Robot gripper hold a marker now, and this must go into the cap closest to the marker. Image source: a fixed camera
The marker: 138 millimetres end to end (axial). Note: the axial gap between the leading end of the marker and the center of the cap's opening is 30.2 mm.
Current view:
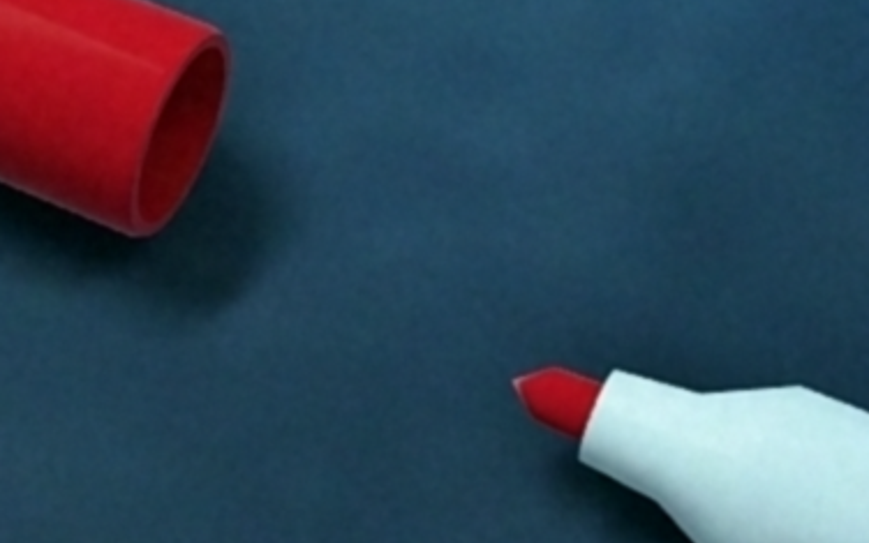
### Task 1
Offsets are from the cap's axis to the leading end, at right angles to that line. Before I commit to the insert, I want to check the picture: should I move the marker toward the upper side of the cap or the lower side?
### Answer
Move it toward the upper side in the picture.

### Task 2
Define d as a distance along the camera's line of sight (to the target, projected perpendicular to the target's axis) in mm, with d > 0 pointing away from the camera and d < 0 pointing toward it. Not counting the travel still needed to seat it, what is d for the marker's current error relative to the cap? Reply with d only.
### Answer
-2.3

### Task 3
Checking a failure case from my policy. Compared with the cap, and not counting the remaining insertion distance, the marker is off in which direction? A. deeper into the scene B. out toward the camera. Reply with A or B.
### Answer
B

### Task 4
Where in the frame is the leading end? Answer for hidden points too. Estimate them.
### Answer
(511, 380)

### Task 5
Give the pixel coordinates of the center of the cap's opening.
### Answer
(182, 135)

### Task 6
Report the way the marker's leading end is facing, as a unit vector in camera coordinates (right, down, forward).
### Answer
[-0.88, -0.35, 0.31]

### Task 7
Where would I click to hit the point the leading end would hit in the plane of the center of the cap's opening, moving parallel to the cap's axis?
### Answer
(136, 224)

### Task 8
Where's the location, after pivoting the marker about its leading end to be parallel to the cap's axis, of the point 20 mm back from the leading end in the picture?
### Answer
(782, 493)

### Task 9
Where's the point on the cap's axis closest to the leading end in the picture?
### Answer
(555, 285)
